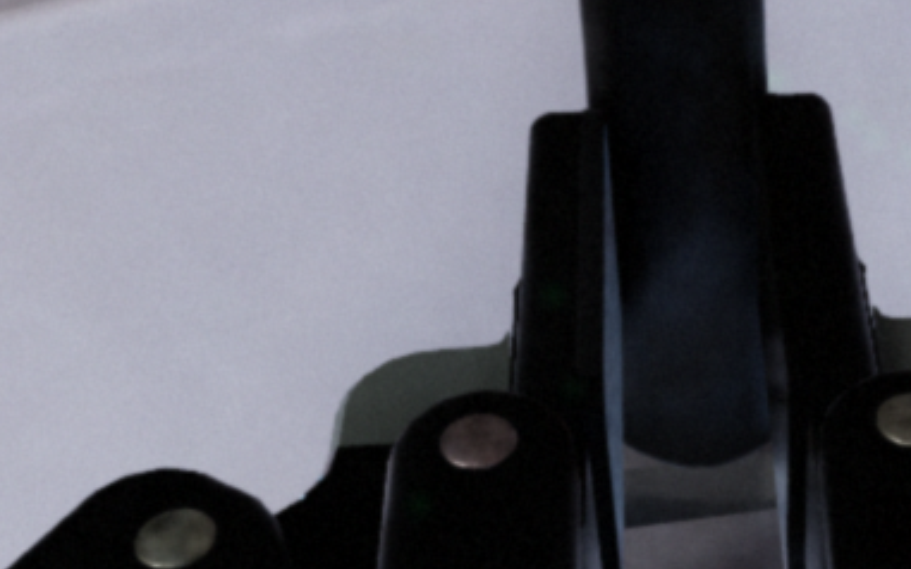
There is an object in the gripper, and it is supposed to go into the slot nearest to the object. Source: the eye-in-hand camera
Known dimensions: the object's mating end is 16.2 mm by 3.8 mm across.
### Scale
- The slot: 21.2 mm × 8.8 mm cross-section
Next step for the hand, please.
Roll the object 11 degrees counterclockwise, as seen from its tail end. Then push it straight in.
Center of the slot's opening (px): x=684, y=491
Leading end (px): x=697, y=462
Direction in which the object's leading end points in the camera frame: [0.02, 0.78, 0.63]
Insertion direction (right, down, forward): [0.03, 0.78, 0.63]
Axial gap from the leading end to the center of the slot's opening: 2 mm
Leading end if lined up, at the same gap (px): x=682, y=474
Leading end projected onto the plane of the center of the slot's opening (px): x=698, y=479
